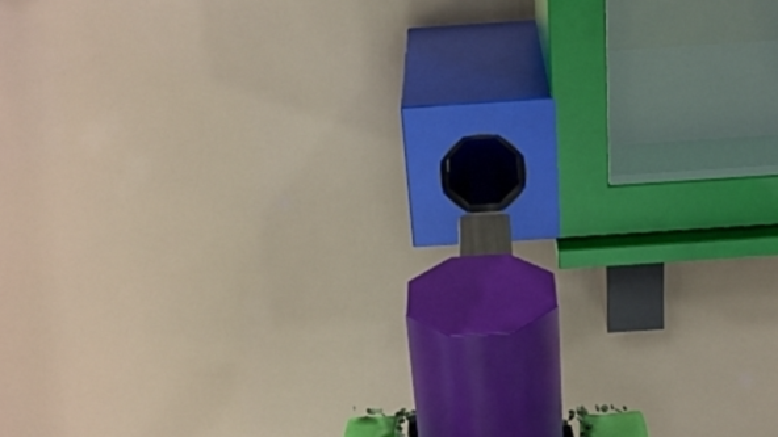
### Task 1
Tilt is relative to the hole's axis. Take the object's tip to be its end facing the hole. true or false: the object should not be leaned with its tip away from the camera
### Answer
false

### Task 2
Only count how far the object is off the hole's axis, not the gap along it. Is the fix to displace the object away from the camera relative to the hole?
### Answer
Yes
